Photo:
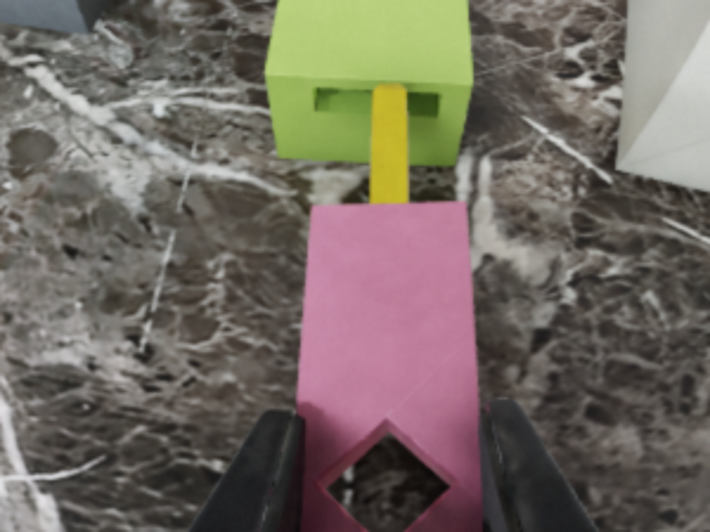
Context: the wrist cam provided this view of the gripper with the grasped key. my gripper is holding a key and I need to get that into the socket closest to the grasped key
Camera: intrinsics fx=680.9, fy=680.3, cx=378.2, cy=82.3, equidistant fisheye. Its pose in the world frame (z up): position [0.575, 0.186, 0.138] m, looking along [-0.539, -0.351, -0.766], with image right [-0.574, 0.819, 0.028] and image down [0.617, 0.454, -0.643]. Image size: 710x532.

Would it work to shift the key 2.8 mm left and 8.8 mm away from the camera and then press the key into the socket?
Not yet. Swing the key's back end 3° away from the camera, pivoting on its leading end. Roll it 5° clockwise, as seen from its back end. Then make that move, and guide it straight in.
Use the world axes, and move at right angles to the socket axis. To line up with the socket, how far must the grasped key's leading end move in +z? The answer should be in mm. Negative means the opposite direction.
-8.8
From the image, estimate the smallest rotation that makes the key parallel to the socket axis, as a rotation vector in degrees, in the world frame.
[-2, 3, -1]
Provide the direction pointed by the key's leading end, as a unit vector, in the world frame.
[-0.83, -0.56, -0.06]
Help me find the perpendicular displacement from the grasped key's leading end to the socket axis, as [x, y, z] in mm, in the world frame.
[1.5, -2.3, -8.8]
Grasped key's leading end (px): [390, 90]
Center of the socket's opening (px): [376, 102]
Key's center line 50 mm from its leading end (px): [389, 307]
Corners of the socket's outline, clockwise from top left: [312, 87], [442, 93], [438, 117], [314, 111]
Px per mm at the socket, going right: 4.4
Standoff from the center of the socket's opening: 3.5 mm
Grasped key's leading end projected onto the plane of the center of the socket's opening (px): [390, 78]
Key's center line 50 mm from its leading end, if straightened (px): [382, 313]
